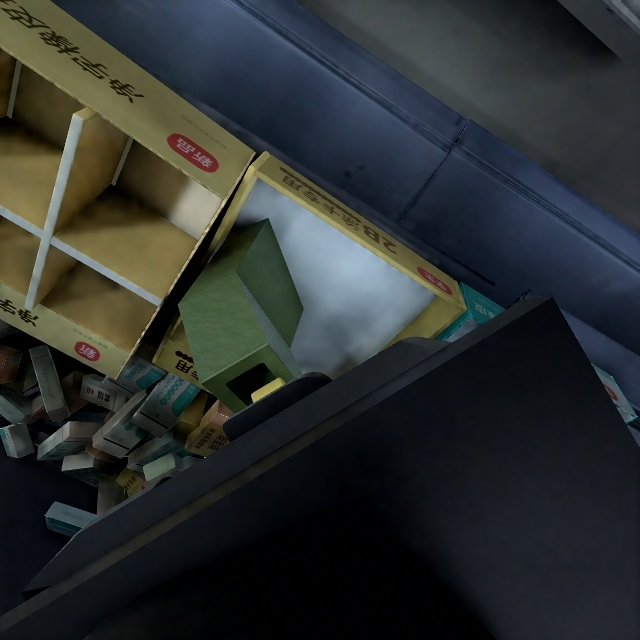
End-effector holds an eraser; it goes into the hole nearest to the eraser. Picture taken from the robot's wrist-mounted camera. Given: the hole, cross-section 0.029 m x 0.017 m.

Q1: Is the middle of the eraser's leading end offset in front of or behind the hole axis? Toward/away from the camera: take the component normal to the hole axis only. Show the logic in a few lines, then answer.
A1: Leading end at (278,401), hole at (259,390)
Gap along the axis ≈ 4.4 mm
Pushed straight in, it lands at (275,393)
Its miss has a component of 8.6 px away from the viewer
Scale that way ≈ 1.44 px/mm
Offset = 8.6 / 1.44 = 6.0 mm
Answer: Behind
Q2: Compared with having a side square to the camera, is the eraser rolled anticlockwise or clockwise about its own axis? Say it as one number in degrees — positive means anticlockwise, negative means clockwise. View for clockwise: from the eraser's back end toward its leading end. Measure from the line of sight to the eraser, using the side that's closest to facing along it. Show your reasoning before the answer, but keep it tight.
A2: Across its leading end, its midline runs from (264,409) to (293,392)
Square to the camera, that would run from (262,408) to (294,394)
So it's rolled about 11° anticlockwise
Answer: 11
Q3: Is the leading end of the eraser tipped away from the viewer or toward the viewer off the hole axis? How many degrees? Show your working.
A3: Leading end at (278,401)
10 mm back along its center line: (286,418)
If it were straight, that would be at (286,420)
The difference has a component of 1.3 px toward the viewer
At about 1.37 px/mm, that's 1.3 / 1.37 = 0.9 mm
Its back end leans asin(0.9 / 10) = 5° that way, so its leading end points away from the viewer
Answer: 5° away
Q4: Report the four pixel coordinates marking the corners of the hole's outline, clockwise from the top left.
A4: (224,384), (262,361), (291,395), (257,415)
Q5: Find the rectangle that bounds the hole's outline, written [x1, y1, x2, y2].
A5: [224, 361, 291, 415]
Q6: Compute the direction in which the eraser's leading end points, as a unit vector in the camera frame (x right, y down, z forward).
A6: [-0.37, -0.58, 0.73]
